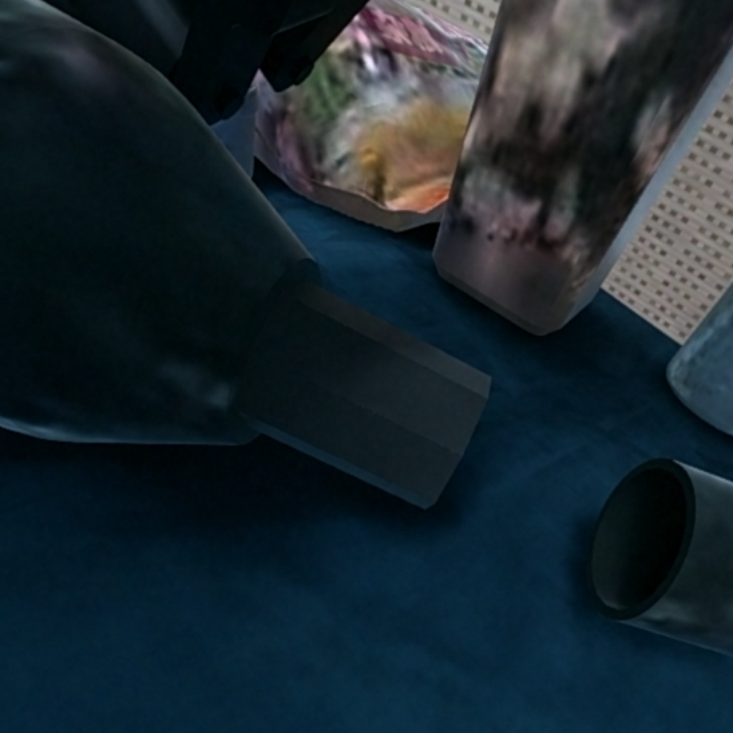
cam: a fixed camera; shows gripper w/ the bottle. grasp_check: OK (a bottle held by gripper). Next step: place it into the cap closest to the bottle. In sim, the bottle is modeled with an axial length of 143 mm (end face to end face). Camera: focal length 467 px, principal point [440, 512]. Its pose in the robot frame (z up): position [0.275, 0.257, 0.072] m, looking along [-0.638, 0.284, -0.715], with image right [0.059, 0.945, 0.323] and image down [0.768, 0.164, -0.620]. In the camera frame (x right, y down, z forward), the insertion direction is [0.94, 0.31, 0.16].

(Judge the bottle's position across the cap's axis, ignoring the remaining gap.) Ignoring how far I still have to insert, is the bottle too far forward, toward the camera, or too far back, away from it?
It's too far back.
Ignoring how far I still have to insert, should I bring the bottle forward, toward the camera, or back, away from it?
I should bring it forward.
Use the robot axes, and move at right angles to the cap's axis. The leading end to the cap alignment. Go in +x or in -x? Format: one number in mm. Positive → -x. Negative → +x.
-3.6
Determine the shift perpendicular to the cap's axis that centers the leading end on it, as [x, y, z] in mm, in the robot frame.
[3.6, -0.7, -3.0]
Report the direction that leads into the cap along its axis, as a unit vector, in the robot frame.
[0.19, 0.98, 0.00]
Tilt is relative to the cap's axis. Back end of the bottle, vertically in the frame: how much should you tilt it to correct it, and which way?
7°, down
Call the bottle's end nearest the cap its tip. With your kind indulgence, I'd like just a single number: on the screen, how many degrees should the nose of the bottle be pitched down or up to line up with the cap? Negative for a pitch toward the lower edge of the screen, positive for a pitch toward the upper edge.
+7°
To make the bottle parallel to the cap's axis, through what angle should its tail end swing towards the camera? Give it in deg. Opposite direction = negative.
2
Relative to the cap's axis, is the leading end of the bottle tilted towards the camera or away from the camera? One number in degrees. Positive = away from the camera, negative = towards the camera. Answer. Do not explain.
-2
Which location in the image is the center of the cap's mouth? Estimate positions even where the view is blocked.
[632, 537]
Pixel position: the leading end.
[457, 445]
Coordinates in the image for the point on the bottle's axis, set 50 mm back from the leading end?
[138, 287]
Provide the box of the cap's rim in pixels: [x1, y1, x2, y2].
[592, 468, 686, 609]
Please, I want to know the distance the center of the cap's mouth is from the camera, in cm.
8.2 cm
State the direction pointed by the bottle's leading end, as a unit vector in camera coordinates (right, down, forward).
[0.90, 0.42, 0.13]
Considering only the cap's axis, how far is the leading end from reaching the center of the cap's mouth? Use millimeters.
32.0 mm
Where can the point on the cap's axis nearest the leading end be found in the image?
[448, 475]
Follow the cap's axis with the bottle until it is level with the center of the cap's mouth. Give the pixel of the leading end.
[640, 510]
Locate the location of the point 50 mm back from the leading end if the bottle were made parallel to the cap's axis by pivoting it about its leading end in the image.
[115, 325]
